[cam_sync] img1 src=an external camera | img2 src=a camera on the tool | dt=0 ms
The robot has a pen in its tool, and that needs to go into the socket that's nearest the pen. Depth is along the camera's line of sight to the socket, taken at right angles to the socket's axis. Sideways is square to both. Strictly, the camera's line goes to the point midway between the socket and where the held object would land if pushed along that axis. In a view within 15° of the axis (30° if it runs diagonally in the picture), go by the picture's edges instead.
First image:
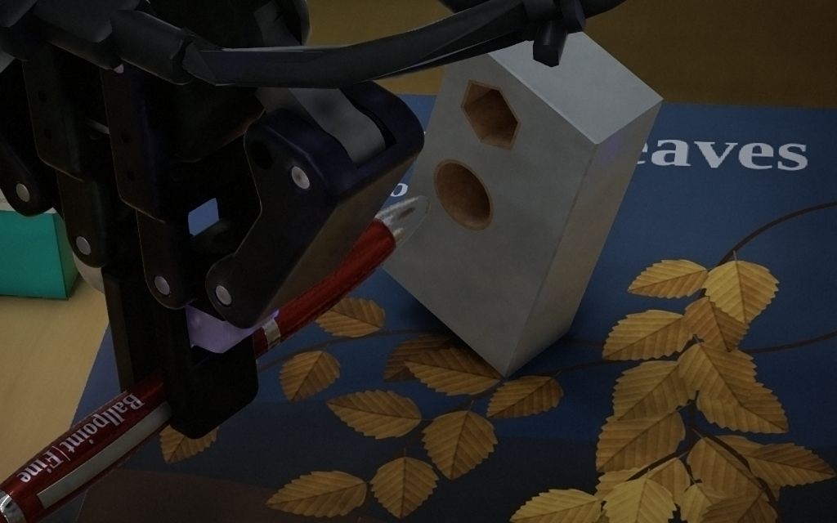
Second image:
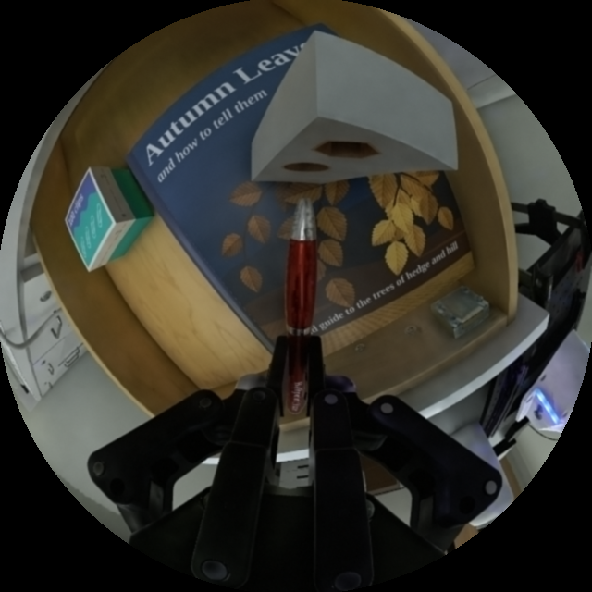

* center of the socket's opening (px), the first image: [463, 194]
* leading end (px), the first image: [425, 201]
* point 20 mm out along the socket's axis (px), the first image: [405, 234]
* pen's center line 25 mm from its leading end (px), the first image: [350, 257]
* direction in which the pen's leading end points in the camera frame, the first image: [0.69, -0.52, 0.50]
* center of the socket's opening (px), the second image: [306, 167]
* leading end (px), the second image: [304, 197]
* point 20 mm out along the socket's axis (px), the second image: [305, 218]
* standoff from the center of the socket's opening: 0.012 m
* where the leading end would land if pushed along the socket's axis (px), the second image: [305, 165]
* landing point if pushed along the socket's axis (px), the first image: [460, 178]

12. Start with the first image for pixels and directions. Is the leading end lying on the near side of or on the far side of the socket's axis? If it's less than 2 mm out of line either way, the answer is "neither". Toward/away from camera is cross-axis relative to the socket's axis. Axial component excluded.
near side

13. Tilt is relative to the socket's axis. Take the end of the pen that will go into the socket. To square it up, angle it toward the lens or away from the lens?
Away from the lens

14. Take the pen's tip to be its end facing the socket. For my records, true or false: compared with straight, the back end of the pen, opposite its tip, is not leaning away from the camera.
False

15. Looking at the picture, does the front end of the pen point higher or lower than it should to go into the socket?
higher

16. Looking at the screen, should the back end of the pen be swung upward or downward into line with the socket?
upward
